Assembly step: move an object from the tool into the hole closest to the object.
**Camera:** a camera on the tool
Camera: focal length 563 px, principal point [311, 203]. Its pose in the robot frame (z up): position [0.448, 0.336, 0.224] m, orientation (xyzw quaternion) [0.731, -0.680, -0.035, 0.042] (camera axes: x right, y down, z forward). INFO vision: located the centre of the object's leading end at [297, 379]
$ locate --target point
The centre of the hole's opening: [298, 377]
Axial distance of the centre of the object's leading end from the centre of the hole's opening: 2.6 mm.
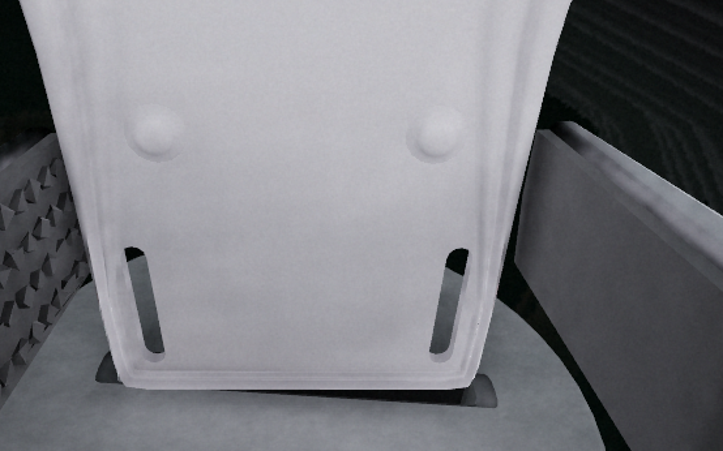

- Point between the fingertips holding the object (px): [302, 199]
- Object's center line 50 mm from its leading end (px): [296, 132]
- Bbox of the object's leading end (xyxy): [124, 366, 469, 392]
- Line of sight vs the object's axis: 45°
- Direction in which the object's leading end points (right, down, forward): [-0.01, 0.89, 0.46]
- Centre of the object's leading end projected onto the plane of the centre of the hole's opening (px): [296, 389]
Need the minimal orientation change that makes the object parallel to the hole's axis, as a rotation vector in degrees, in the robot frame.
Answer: [1, -1, -3]
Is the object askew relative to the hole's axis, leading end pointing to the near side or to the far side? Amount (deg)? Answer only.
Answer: Near side, 1°
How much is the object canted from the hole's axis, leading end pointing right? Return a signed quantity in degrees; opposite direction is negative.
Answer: +3
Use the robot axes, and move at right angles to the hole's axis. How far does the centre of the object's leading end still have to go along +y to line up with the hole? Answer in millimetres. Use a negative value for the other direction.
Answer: -0.2
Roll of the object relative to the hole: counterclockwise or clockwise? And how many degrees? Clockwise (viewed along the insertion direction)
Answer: Counterclockwise, 1°
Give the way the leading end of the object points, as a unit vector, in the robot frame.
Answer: [-0.93, -0.06, -0.36]
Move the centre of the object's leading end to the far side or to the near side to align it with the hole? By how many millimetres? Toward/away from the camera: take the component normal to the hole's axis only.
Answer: Far side, 2.9 mm
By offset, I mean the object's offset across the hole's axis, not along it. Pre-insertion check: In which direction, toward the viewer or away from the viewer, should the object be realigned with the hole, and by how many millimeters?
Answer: Away from the viewer, 2.9 mm
